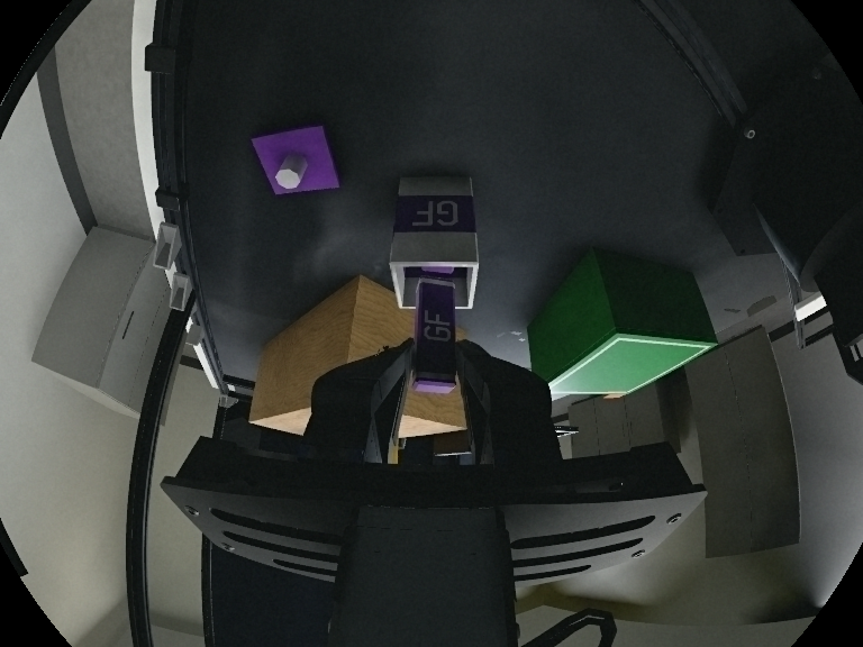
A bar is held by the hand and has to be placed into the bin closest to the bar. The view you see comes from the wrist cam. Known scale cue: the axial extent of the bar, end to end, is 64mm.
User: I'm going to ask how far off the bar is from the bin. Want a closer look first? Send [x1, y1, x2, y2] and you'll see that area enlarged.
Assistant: [310, 200, 520, 410]
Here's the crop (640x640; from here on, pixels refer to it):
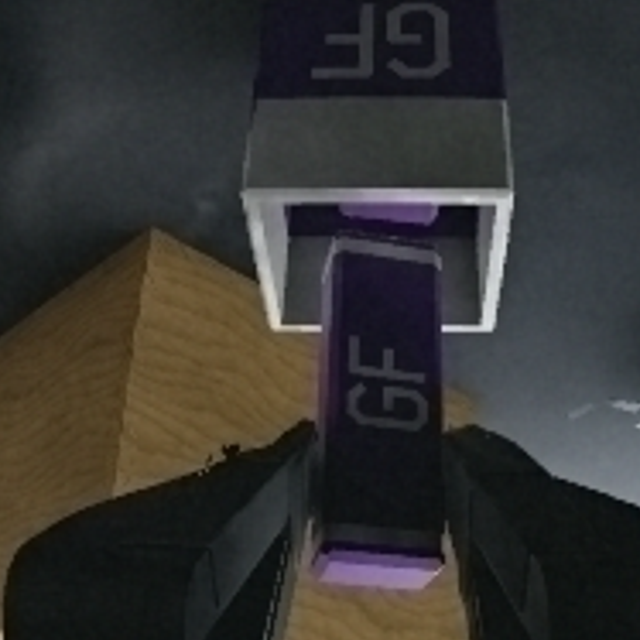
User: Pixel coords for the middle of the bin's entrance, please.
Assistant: [379, 269]
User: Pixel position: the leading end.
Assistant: [381, 251]
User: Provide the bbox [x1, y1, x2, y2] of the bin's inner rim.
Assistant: [257, 203, 497, 326]
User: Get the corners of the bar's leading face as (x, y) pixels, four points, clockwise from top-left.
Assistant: [336, 223], [441, 239], [422, 278], [322, 263]
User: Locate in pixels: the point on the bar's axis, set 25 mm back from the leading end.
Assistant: [379, 365]
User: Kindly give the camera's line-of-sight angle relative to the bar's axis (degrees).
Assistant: 53 deg
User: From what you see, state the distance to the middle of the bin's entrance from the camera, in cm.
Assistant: 20.5 cm
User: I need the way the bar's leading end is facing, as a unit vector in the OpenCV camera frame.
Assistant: [0.02, -0.87, 0.50]
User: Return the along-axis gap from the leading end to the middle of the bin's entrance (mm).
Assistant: 4 mm
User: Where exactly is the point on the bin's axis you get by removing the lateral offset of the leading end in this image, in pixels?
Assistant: [379, 285]
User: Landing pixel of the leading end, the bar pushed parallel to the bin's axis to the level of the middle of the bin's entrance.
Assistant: [381, 236]
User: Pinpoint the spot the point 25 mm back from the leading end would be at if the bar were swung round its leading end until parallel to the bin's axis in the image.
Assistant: [378, 367]
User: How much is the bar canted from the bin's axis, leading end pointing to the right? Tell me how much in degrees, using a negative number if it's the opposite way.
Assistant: 0
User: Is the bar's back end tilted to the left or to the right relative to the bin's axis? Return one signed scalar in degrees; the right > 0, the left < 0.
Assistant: 0
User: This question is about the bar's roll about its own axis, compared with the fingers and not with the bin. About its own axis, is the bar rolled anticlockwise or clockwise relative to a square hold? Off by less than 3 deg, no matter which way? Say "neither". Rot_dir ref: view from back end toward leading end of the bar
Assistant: Clockwise
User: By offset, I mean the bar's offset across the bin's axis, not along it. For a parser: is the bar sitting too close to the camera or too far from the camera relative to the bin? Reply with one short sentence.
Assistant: It is too close to the camera.
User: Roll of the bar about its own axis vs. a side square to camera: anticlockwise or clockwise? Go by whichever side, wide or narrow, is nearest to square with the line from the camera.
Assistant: Clockwise
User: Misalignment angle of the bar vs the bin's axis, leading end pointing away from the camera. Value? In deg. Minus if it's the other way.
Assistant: 2
